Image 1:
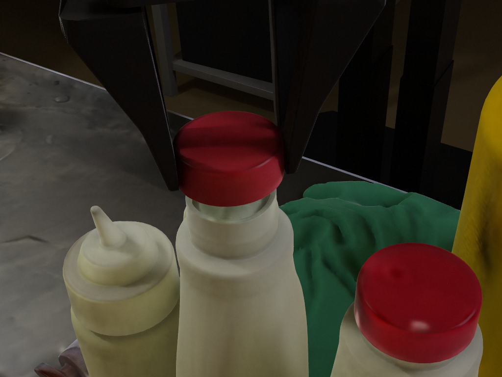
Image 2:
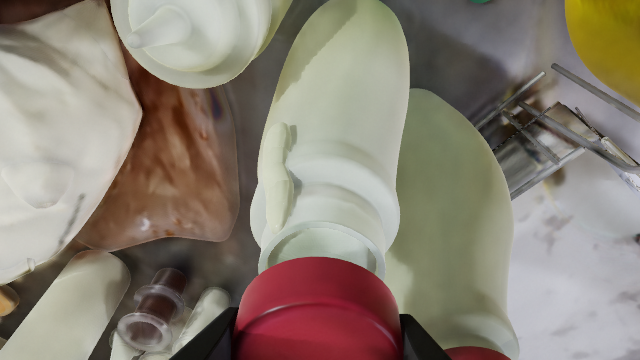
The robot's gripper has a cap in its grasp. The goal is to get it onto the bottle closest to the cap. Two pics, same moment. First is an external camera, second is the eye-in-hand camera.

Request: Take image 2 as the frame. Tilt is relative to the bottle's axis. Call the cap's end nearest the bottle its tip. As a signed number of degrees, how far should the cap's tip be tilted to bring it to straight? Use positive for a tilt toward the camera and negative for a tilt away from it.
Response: +2.0°

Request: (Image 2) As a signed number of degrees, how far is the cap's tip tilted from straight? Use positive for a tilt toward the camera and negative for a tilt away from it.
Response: -2.0°

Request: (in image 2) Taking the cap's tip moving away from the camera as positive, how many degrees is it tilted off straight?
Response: 2.0°

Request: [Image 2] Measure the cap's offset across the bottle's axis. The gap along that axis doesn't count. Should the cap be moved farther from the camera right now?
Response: No

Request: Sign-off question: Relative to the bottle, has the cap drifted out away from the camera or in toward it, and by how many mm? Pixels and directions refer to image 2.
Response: Out away from the camera, 3.5 mm

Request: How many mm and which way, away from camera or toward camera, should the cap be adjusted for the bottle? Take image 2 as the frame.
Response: 3.5 mm toward the camera.
